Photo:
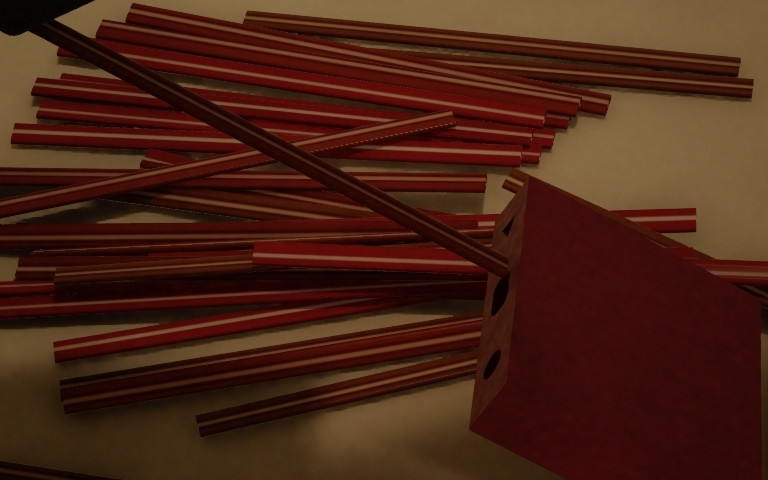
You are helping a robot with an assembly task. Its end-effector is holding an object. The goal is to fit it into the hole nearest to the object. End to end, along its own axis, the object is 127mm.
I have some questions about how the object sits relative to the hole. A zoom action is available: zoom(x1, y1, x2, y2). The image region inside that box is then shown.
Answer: zoom(410, 190, 610, 390)
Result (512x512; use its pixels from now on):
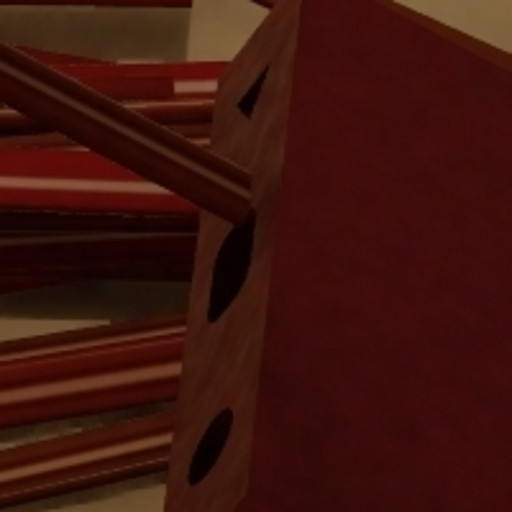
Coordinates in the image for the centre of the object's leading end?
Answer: (245, 199)
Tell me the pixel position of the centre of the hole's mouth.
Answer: (232, 265)
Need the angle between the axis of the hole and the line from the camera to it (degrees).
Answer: 74
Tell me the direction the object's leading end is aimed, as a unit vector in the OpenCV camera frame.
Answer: [0.86, 0.45, 0.23]
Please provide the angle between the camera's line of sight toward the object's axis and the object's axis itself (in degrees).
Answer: 74
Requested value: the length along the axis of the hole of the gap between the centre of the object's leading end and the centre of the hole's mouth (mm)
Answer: 2
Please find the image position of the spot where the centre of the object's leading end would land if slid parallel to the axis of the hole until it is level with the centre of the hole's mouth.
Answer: (266, 211)
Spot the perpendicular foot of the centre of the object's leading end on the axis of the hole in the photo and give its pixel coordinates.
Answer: (210, 253)
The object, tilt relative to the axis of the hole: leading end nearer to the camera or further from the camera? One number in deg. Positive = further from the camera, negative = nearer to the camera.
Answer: 0
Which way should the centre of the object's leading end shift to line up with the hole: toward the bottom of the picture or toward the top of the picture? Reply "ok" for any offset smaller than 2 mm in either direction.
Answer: down
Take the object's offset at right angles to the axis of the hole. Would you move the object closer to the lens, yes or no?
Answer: No
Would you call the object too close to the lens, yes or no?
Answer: Yes
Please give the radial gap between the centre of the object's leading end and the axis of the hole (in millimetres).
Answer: 5
